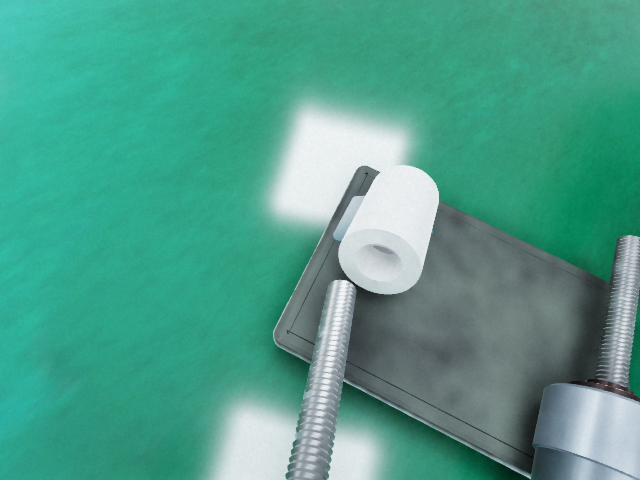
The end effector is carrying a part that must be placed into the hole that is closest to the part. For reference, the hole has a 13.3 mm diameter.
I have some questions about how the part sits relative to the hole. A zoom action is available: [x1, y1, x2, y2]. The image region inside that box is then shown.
[280, 210, 460, 390]
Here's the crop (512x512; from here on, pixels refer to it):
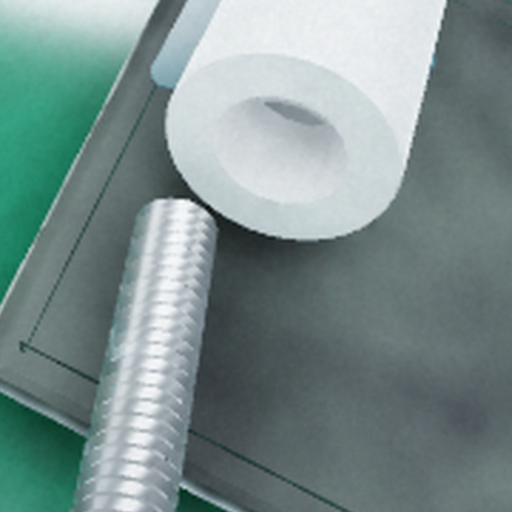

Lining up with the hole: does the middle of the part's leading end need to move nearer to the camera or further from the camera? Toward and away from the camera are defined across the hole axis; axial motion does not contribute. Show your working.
Leading end at (176, 228), hole at (279, 151)
Gap along the axis ≈ 8.7 mm
Pushed straight in, it lands at (202, 171)
Its miss has a component of 48.1 px further from the camera
Scale that way ≈ 7.29 px/mm
Offset = 48.1 / 7.29 = 6.6 mm
Final answer: nearer

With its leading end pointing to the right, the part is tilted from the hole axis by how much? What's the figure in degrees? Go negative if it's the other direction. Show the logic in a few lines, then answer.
Leading end at (176, 228)
20 mm back along its center line: (143, 403)
If it were straight, that would be at (102, 390)
The difference has a component of 43.2 px to the right
At about 12.11 px/mm, that's 43.2 / 12.11 = 3.6 mm
Its rear end leans asin(3.6 / 20) = 10° that way, so its leading end points to the left
Final answer: -10
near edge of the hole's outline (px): (301, 102)
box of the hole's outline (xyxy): [213, 96, 348, 203]
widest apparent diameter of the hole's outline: 138 px
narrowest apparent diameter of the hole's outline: 101 px
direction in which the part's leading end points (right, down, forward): [0.18, -0.63, 0.75]
